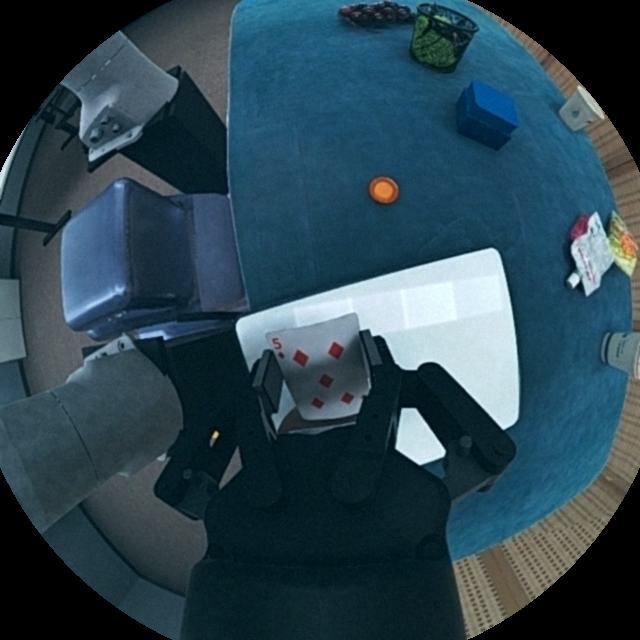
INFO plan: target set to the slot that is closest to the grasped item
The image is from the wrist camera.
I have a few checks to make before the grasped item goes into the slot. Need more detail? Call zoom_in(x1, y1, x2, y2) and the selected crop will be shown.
zoom_in(230, 310, 440, 520)
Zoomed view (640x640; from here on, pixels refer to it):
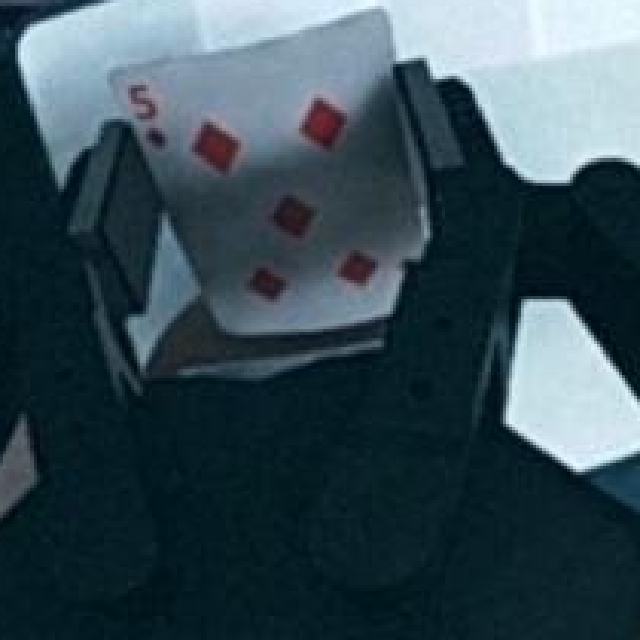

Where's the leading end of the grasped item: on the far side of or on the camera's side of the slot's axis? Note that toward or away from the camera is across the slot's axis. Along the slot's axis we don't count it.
far side

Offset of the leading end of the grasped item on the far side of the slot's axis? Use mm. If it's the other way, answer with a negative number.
6

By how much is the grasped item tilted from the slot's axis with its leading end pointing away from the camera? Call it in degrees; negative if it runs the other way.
4

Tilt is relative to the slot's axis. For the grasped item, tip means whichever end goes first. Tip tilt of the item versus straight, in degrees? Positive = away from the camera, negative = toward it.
+4°
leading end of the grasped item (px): [328, 324]
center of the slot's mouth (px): [306, 367]
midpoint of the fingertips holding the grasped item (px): [272, 136]
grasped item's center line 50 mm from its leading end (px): [286, 187]
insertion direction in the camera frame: [0.23, 0.87, 0.43]
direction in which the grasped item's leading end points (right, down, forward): [0.22, 0.84, 0.49]
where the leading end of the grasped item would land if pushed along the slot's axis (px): [333, 342]
